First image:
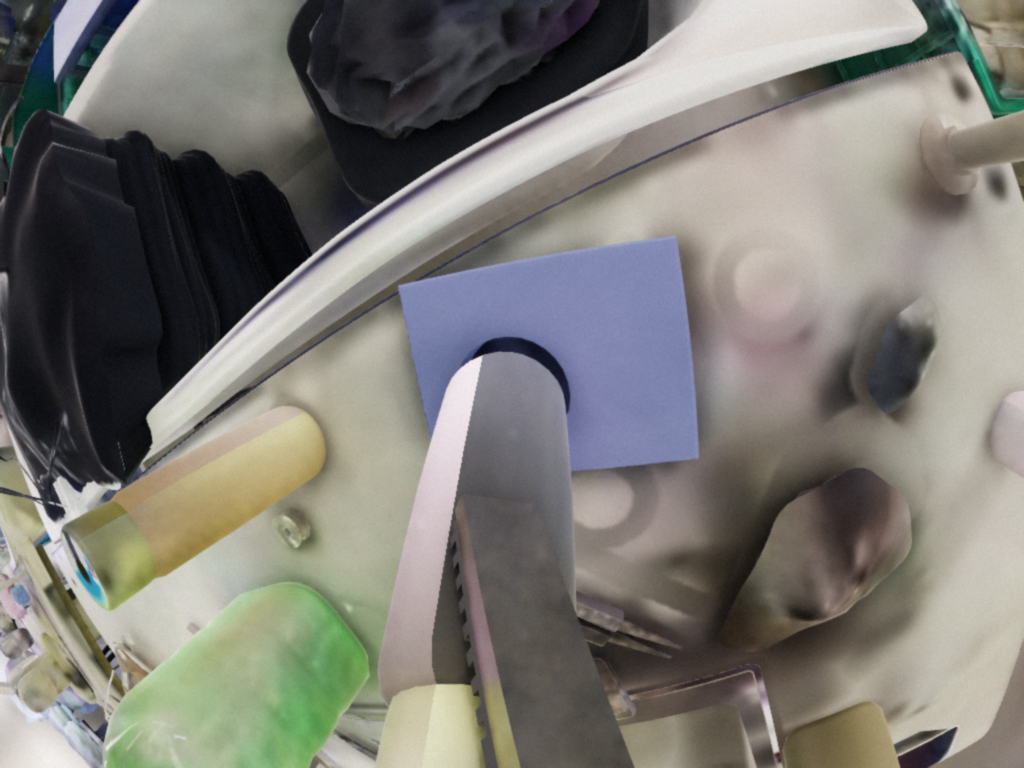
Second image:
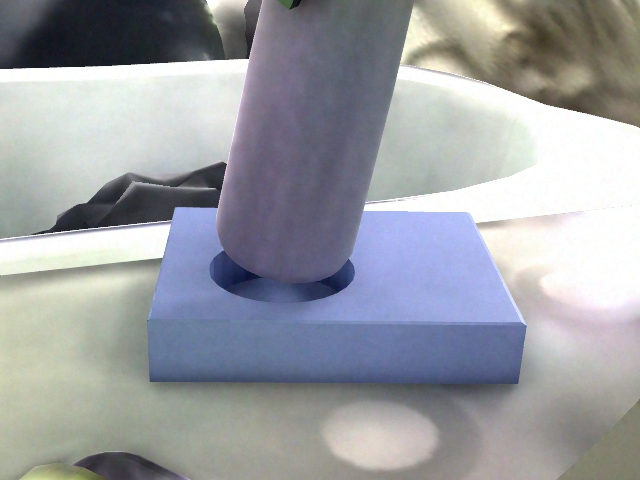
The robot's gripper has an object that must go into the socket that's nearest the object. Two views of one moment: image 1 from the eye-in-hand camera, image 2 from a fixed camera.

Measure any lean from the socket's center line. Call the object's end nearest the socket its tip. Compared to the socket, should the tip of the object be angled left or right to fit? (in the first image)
Right.

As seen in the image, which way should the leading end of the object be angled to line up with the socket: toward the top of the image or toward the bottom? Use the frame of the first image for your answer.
bottom
